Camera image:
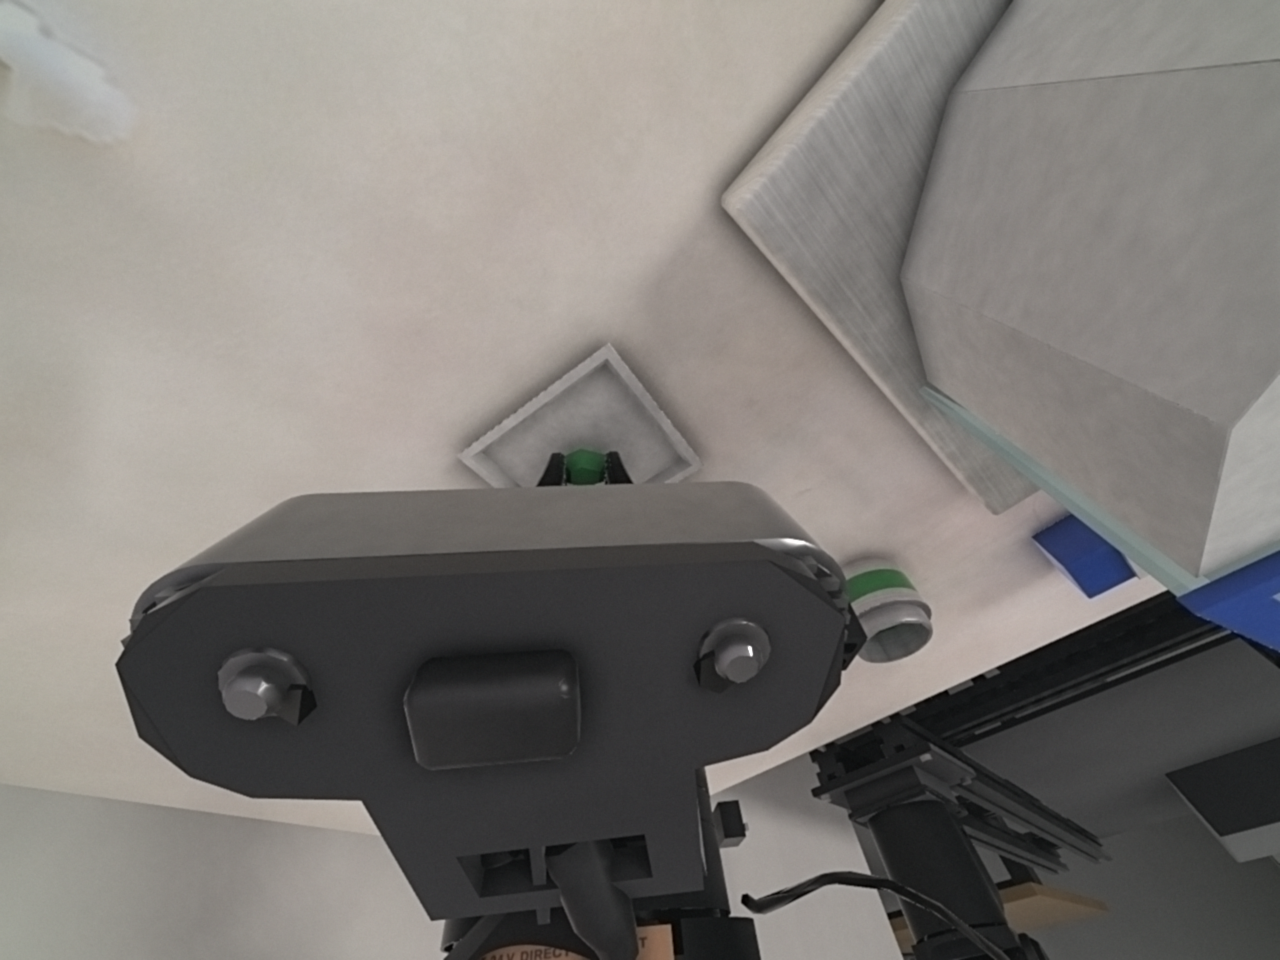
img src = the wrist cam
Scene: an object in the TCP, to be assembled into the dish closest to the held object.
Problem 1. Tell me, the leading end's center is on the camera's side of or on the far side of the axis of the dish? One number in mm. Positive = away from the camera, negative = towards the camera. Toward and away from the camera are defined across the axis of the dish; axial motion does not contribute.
-3.1
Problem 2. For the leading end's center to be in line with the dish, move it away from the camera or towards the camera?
Away
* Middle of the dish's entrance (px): (584, 461)
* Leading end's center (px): (585, 461)
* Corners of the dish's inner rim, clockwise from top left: (470, 457), (606, 358), (692, 465), (568, 539)
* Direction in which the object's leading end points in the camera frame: [-0.09, -0.54, 0.83]
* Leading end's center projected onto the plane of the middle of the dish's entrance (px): (585, 456)
